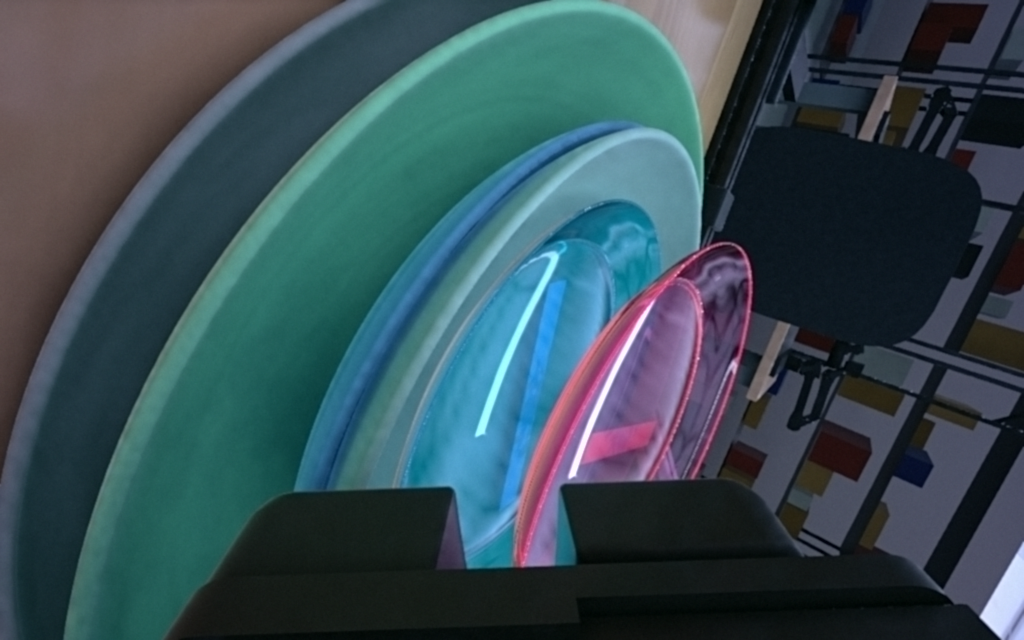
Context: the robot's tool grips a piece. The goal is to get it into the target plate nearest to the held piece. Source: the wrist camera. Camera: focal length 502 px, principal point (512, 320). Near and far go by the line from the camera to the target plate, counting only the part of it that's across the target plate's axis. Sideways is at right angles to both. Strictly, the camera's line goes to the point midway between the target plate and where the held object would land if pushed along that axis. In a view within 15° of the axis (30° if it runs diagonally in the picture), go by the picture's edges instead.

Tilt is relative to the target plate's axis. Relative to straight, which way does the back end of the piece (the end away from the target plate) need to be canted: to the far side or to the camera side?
Far side
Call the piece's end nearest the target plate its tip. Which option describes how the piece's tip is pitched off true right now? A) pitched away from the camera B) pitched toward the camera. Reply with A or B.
A
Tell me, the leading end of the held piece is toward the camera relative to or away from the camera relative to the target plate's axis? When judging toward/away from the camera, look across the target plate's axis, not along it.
away
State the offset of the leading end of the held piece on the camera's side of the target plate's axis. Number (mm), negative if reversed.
-27.3
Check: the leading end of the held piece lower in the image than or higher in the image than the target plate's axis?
higher
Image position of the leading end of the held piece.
(622, 435)
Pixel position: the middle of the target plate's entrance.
(574, 437)
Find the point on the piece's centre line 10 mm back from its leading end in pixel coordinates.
(646, 448)
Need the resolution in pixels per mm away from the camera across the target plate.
0.9
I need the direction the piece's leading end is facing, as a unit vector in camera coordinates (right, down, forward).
[-0.75, -0.34, 0.57]
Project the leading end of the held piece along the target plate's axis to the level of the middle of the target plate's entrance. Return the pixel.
(605, 426)
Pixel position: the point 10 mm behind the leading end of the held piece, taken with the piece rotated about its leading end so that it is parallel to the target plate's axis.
(647, 448)
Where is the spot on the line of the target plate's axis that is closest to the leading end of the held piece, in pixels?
(594, 448)
